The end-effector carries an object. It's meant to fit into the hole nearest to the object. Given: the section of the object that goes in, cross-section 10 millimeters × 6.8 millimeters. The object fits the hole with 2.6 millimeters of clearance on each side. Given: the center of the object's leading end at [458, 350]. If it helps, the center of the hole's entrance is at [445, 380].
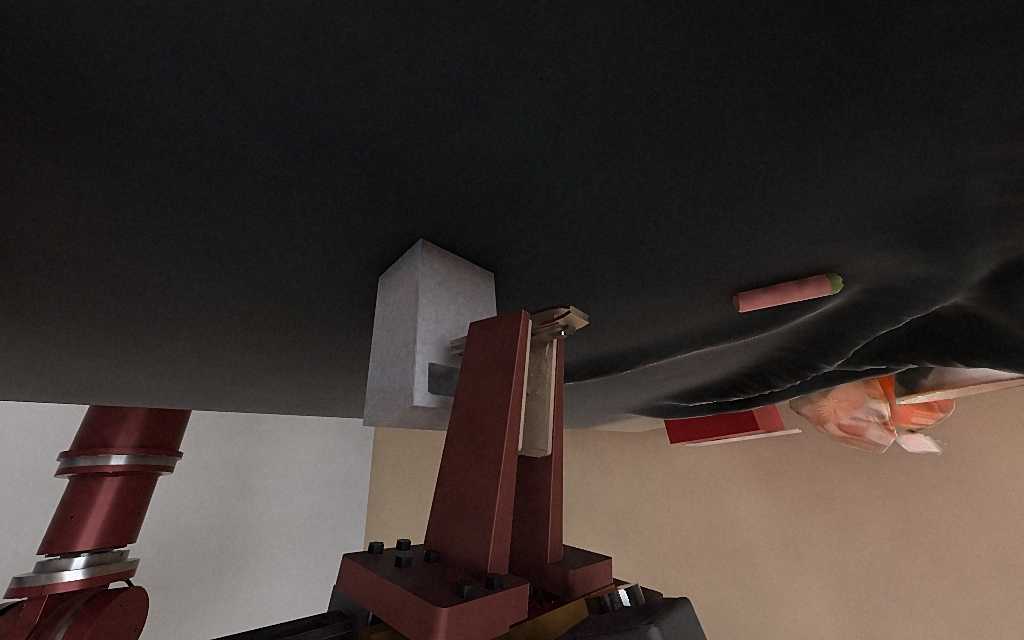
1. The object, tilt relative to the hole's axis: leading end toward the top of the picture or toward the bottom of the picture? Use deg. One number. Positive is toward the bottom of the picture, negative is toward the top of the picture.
-9
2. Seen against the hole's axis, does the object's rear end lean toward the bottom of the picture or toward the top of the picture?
down
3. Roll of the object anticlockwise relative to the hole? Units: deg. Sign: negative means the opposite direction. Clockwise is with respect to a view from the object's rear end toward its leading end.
+2
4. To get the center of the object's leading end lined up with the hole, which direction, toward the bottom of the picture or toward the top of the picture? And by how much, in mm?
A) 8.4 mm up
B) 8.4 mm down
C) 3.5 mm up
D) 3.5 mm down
B
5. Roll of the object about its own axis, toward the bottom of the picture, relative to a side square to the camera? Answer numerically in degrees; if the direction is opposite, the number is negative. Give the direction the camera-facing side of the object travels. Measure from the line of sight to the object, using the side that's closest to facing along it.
-22
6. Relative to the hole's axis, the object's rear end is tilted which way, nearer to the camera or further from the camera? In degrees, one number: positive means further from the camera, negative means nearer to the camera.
+1
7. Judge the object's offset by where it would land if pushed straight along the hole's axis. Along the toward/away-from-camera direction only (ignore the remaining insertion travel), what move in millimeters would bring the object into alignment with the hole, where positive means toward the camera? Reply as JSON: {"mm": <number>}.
{"mm": 8.6}
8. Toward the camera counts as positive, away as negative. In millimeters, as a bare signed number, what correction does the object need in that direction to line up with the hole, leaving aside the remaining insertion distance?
8.6
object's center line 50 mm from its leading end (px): [568, 321]
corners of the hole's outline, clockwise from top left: [428, 361], [460, 368], [461, 398], [427, 393]
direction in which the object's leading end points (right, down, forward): [-0.77, 0.23, 0.59]
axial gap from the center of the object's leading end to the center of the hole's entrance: 4.5 mm
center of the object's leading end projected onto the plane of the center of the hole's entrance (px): [451, 353]
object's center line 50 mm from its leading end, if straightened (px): [558, 299]
